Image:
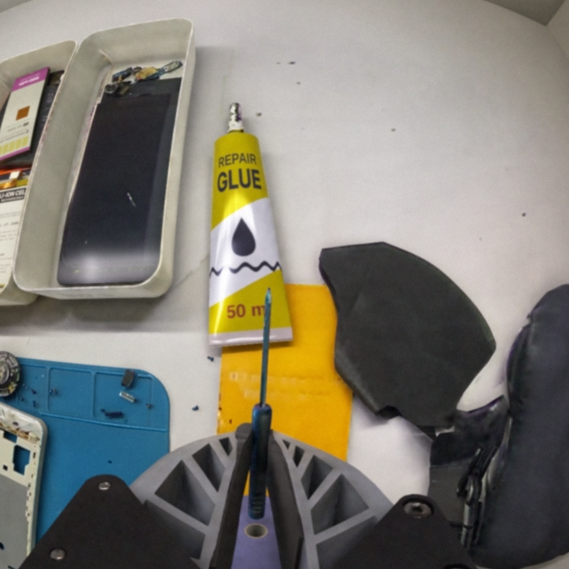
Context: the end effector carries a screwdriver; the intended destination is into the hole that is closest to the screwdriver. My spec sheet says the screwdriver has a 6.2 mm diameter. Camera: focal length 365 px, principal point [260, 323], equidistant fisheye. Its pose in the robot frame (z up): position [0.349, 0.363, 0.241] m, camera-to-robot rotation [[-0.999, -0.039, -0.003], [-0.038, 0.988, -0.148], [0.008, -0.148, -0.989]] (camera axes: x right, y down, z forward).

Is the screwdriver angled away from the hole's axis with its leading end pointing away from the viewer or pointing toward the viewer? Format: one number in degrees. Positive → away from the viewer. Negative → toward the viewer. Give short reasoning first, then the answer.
Leading end at [256, 515]
50 mm back along its center line: [263, 391]
If it were straight, that would be at [263, 386]
The difference has a component of 4.4 px toward the viewer
At about 1.03 px/mm, that's 4.4 / 1.03 = 4.3 mm
Its rear end leans asin(4.3 / 50) = 5° that way, so its leading end points away from the viewer
=> 5
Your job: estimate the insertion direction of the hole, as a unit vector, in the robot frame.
[0.01, 0.96, -0.29]
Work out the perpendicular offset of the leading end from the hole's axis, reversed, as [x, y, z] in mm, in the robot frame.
[-0.3, 0.1, 0.3]
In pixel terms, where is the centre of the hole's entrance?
[255, 530]
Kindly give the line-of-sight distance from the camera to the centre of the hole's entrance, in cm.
14.2 cm
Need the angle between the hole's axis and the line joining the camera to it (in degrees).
49°
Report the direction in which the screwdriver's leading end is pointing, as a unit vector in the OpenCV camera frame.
[-0.05, 0.97, 0.23]
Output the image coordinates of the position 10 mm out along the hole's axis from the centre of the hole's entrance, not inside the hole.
[257, 510]
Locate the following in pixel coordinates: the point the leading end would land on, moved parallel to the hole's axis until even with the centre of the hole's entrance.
[255, 530]
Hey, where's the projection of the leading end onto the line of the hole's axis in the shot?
[256, 515]
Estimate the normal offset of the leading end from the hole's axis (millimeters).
0.4 mm
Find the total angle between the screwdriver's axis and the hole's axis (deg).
5°
